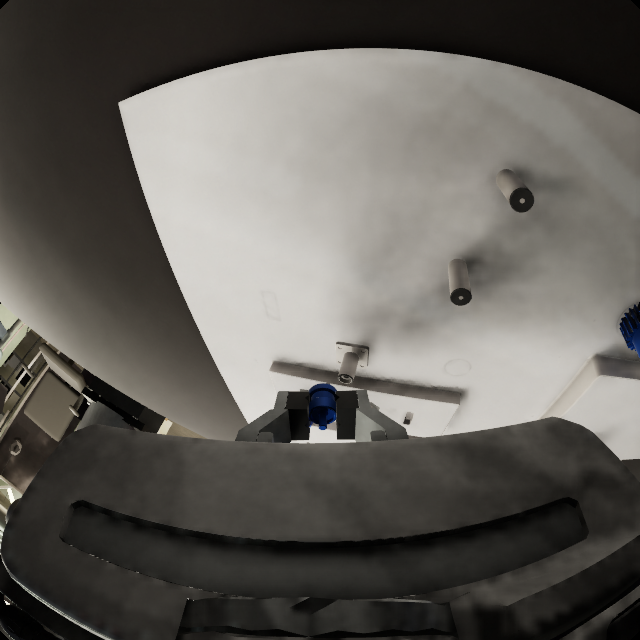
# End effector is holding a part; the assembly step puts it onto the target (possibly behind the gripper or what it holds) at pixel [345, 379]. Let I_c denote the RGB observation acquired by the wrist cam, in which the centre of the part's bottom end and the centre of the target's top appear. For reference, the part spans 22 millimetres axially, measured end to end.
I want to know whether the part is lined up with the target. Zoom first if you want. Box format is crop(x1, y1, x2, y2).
crop(280, 350, 380, 450)
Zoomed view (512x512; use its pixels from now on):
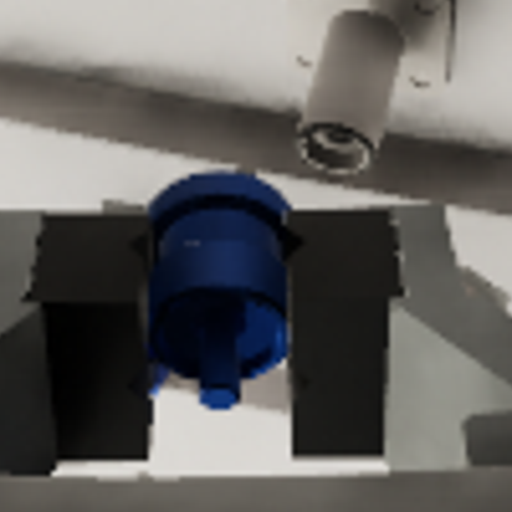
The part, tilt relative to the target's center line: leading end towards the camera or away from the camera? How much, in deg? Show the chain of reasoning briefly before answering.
If it were straight, the part would be seen about 60° from end-on
It's seen about 44° from end-on
Its back end leans 60 - 44 = 16° towards the camera, so its leading end points away from the camera
Answer: away, 16 deg
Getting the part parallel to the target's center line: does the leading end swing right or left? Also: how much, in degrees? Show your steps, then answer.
Leading end at (219, 222)
20 mm back along its center line: (218, 381)
If it were straight, that would be at (159, 405)
The difference has a component of 50.1 px right
At about 11.39 px/mm, that's 50.1 / 11.39 = 4.4 mm
Its back end leans asin(4.4 / 20) = 13° that way, so its leading end points left
Answer: right, 13 deg
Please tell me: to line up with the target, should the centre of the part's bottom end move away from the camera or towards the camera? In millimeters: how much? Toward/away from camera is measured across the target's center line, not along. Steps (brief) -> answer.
Leading end at (219, 222), target at (334, 152)
Gap along the axis ≈ 10.6 mm
Pushed straight on, it lands at (248, 134)
Its miss has a component of 6.9 px away from the camera
Scale that way ≈ 5.49 px/mm
Offset = 6.9 / 5.49 = 1.3 mm
Answer: towards, 1.3 mm
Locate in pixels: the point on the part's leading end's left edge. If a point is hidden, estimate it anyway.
(144, 211)
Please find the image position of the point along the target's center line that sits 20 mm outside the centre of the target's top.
(284, 326)
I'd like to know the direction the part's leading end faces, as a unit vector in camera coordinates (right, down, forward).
[0.01, -0.51, 0.86]
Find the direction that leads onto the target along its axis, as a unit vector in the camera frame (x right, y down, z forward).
[0.27, -0.69, 0.67]
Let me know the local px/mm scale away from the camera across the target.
5.5
